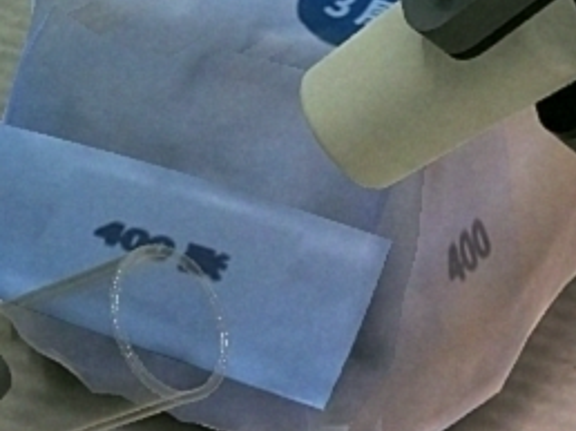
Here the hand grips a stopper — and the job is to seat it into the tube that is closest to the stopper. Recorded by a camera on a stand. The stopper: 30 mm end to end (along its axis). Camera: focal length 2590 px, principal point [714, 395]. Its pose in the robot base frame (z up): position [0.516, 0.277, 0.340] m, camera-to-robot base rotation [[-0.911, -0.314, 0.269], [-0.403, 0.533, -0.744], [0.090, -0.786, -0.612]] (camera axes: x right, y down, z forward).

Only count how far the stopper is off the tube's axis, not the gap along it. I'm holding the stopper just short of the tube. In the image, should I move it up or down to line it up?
down
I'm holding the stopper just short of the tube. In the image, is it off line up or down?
up
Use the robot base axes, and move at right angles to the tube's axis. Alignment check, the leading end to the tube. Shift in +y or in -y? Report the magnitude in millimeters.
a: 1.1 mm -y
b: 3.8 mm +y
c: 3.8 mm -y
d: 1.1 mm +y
b
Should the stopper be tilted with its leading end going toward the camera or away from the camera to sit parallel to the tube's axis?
Away
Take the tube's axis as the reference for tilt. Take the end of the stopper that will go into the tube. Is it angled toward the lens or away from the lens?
Toward the lens
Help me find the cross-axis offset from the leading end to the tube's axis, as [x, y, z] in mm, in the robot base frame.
[-8.1, 3.8, -10.7]
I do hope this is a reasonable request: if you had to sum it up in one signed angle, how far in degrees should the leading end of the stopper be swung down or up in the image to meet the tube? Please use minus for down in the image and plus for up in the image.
+10.7°
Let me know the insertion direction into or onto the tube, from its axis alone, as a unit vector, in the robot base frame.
[0.81, 0.10, -0.58]
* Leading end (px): [343, 132]
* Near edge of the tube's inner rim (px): [130, 340]
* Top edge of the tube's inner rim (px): [147, 255]
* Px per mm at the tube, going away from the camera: 5.3
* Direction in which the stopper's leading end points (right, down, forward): [-0.81, 0.46, 0.37]
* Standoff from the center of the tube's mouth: 34.4 mm
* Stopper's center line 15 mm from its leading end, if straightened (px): [442, 92]
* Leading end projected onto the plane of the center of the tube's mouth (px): [132, 216]
